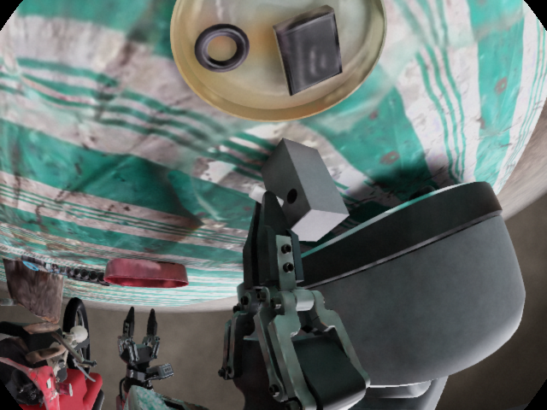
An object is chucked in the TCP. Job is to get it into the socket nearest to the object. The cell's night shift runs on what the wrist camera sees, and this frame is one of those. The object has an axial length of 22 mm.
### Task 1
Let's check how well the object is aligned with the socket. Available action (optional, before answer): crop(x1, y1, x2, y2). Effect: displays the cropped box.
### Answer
crop(230, 170, 330, 270)
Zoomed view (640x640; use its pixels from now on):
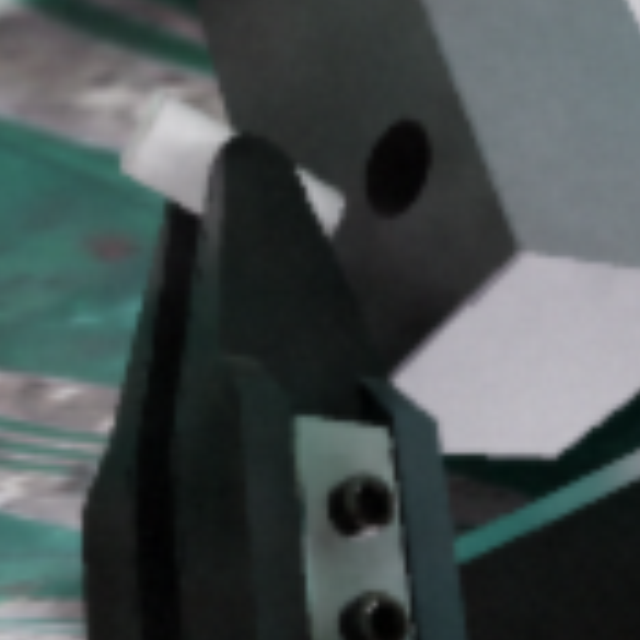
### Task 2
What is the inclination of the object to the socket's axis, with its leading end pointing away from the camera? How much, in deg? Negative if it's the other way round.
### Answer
-17
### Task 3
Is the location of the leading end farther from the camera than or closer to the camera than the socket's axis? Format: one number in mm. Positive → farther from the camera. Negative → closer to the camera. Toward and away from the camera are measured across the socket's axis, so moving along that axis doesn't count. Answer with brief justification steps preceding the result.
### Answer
Leading end at (321, 232), socket at (396, 167)
Gap along the axis ≈ 5.5 mm
Pushed straight in, it lands at (363, 237)
Its miss has a component of 22.1 px farther from the camera
Scale that way ≈ 5.47 px/mm
Offset = 22.1 / 5.47 = 4.0 mm
Answer: +4.0
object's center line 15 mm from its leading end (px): (197, 167)
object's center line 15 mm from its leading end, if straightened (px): (197, 214)
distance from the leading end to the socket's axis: 8.9 mm
